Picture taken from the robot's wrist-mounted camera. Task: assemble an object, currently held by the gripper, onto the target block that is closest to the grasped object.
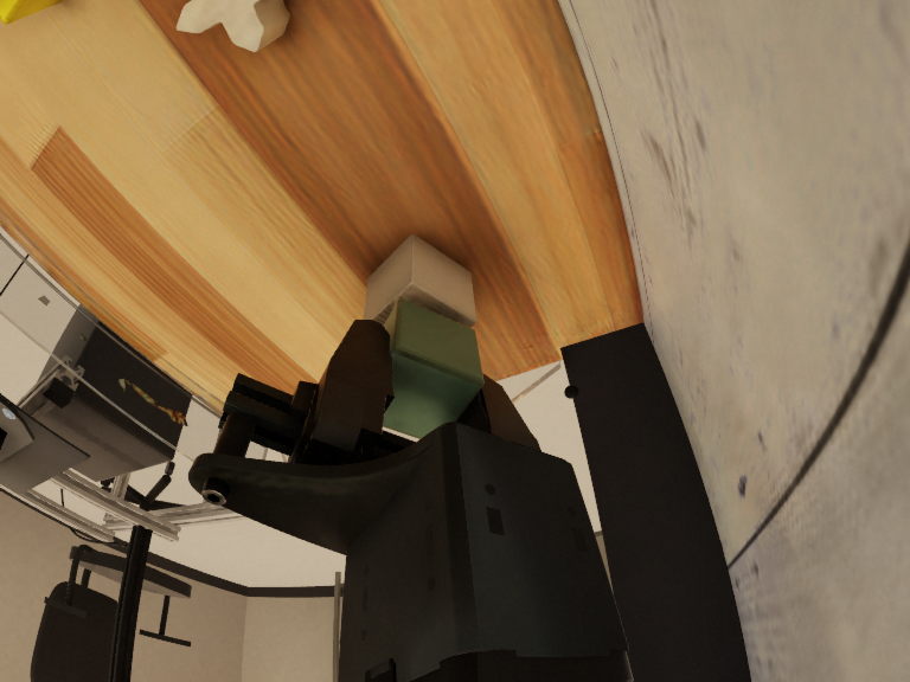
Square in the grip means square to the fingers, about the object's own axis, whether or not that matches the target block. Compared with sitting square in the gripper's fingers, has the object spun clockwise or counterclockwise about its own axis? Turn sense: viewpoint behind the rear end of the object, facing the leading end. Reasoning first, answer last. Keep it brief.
Across its leading end, its midline runs from (380, 330) to (455, 360)
Square in the fingers, that would run from (381, 329) to (455, 361)
So it's rolled about 2° counterclockwise
Final answer: Counterclockwise

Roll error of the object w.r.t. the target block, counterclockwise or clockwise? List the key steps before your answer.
Across its leading end, its midline runs from (380, 330) to (455, 360)
Matched to the target block, that would run from (385, 323) to (450, 366)
So it's rolled about 13° counterclockwise
Final answer: Counterclockwise

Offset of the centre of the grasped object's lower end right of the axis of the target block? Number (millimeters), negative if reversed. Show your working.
Leading end at (419, 345), target block at (418, 327)
Gap along the axis ≈ 8.5 mm
Pushed straight on, it lands at (419, 327)
Its miss has a component of 0.3 px right
Scale that way ≈ 2.8 px/mm
Offset = 0.3 / 2.8 = 0.1 mm
Final answer: 0.1

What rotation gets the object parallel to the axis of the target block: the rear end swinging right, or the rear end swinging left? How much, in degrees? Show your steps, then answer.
Leading end at (419, 345)
20 mm back along its center line: (418, 383)
If it were straight, that would be at (419, 393)
The difference has a component of 0.3 px left
At about 3.19 px/mm, that's 0.3 / 3.19 = 0.1 mm
Its rear end leans asin(0.1 / 20) = 0° that way
Final answer: 0°

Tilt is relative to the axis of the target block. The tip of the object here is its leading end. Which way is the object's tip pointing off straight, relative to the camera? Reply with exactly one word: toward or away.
away

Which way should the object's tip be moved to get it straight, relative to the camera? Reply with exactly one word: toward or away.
toward

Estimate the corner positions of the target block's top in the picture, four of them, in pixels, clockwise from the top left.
(360, 330), (411, 282), (478, 323), (425, 363)

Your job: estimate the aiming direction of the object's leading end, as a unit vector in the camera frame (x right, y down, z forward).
[-0.06, -0.57, 0.82]

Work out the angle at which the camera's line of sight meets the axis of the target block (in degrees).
47°

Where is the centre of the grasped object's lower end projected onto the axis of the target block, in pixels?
(418, 345)

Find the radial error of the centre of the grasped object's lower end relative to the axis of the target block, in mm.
0.4 mm
